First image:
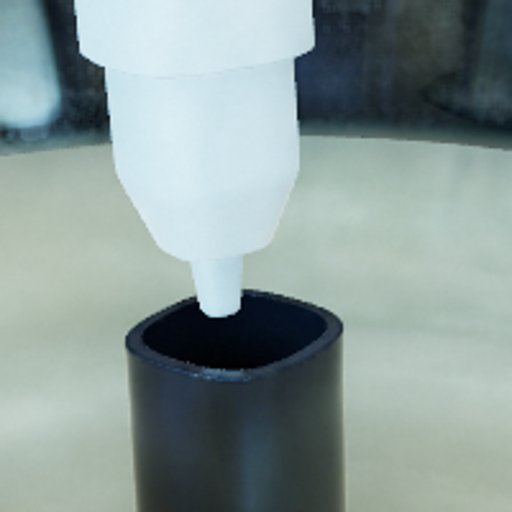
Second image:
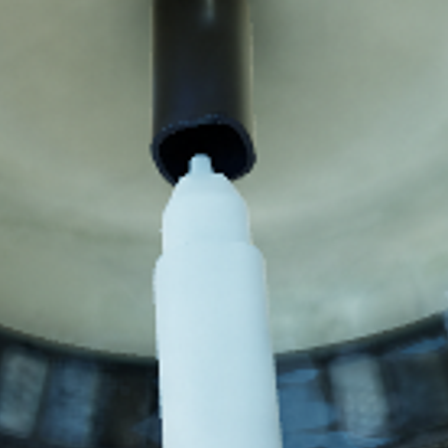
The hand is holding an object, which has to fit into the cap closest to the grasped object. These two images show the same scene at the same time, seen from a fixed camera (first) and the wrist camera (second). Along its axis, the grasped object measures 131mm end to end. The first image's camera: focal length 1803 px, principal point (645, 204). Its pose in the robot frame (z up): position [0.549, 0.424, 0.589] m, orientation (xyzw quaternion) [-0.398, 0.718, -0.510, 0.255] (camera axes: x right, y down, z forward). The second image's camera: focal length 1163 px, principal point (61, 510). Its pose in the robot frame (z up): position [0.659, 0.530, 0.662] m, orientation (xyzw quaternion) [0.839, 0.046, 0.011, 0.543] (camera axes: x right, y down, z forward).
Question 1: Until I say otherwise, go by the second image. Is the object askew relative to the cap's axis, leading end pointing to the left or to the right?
Left

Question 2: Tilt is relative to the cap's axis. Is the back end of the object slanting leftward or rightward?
It slants rightward.

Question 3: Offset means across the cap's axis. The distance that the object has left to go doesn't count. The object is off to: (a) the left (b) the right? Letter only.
a

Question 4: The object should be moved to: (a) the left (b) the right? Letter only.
b

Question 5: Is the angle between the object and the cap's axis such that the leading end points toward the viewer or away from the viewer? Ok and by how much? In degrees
Away, 1 deg

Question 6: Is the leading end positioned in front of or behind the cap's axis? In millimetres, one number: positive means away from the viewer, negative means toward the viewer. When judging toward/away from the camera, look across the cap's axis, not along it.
-2

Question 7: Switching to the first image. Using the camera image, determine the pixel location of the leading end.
(221, 315)

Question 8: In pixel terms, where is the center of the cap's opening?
(235, 331)

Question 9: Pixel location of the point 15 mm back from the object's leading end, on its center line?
(207, 158)

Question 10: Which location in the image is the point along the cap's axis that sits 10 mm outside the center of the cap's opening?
(231, 230)

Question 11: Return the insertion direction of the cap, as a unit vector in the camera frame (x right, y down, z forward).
[-0.04, 0.94, 0.35]

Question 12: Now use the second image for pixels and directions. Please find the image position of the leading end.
(199, 158)

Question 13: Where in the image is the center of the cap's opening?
(203, 154)

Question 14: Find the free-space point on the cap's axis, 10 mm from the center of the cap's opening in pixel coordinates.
(204, 200)

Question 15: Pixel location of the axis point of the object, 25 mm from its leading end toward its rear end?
(208, 274)

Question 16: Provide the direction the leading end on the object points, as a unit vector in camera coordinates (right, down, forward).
[-0.01, -0.90, 0.43]

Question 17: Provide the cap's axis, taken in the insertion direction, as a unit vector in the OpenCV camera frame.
[0.03, -0.91, 0.41]

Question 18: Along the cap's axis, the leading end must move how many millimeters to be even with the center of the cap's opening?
2 mm

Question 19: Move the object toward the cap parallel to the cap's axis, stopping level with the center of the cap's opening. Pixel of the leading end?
(199, 147)

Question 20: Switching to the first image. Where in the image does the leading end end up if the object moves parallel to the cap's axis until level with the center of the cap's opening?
(222, 339)
